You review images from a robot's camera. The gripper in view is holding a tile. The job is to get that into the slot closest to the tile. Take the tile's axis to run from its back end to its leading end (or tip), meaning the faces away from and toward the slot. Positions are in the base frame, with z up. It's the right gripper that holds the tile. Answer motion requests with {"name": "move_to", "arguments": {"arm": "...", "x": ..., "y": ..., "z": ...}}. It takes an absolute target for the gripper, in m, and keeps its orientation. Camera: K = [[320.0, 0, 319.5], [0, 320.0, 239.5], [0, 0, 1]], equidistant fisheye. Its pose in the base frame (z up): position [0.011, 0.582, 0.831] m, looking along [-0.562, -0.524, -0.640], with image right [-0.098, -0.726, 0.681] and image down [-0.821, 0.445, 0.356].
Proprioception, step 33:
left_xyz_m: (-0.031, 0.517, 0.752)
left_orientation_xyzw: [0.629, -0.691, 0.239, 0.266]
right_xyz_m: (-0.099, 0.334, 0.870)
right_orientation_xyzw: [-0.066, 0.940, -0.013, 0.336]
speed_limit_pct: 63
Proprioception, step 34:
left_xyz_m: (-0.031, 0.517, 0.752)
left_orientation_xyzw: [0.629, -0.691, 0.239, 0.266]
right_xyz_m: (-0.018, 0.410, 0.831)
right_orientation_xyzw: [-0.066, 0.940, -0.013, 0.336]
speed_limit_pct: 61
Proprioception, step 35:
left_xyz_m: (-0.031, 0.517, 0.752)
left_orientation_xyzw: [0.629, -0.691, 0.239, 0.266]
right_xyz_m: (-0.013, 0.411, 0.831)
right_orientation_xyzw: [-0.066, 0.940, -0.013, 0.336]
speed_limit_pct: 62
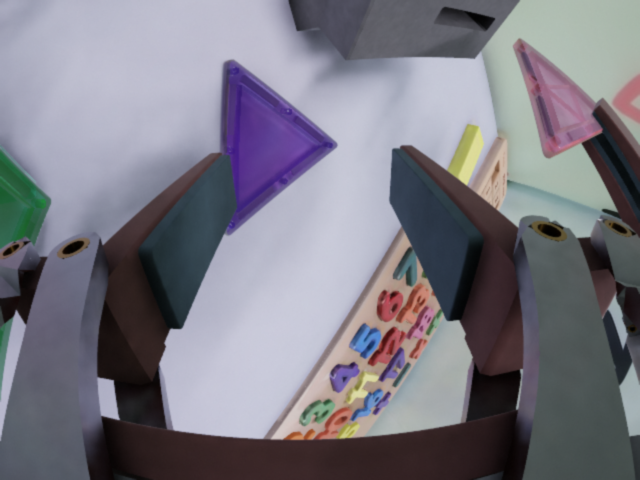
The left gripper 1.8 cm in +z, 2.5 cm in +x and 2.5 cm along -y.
{"name": "move_to", "arguments": {"arm": "left", "x": -0.006, "y": 0.492, "z": 0.770}}

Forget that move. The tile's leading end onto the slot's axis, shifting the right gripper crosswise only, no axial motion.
{"name": "move_to", "arguments": {"arm": "right", "x": -0.016, "y": 0.427, "z": 0.824}}
